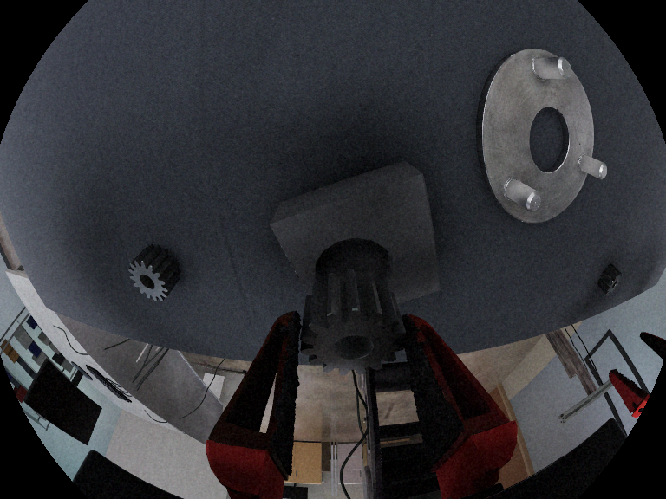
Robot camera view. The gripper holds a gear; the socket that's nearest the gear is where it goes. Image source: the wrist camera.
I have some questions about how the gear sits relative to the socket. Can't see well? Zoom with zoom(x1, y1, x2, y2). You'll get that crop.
zoom(220, 150, 460, 390)
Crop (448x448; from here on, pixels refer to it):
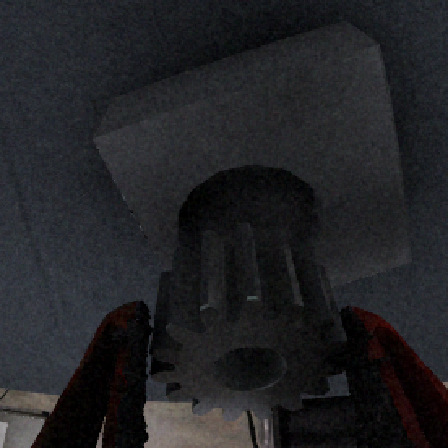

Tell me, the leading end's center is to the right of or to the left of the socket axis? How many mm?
4 mm left

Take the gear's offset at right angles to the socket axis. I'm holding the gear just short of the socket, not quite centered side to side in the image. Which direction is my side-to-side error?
Leftward.

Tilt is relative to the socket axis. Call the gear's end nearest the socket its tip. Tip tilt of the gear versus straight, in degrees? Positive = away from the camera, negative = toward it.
+4°

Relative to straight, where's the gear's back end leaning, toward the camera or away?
It's leaning toward the camera.

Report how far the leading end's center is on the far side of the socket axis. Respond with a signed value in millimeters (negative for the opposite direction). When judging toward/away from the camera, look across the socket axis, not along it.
-4

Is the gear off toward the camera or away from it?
toward
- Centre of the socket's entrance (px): (251, 229)
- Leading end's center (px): (243, 292)
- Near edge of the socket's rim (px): (244, 165)
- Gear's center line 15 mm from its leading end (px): (246, 335)
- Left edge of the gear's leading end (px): (160, 300)
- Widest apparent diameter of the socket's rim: 148 px
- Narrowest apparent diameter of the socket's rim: 116 px
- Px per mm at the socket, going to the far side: 2.5
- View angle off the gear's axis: 42 degrees
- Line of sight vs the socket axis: 38 degrees
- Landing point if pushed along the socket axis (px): (236, 220)
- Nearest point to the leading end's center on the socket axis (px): (260, 301)
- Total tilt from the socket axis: 4 degrees
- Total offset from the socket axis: 6 mm
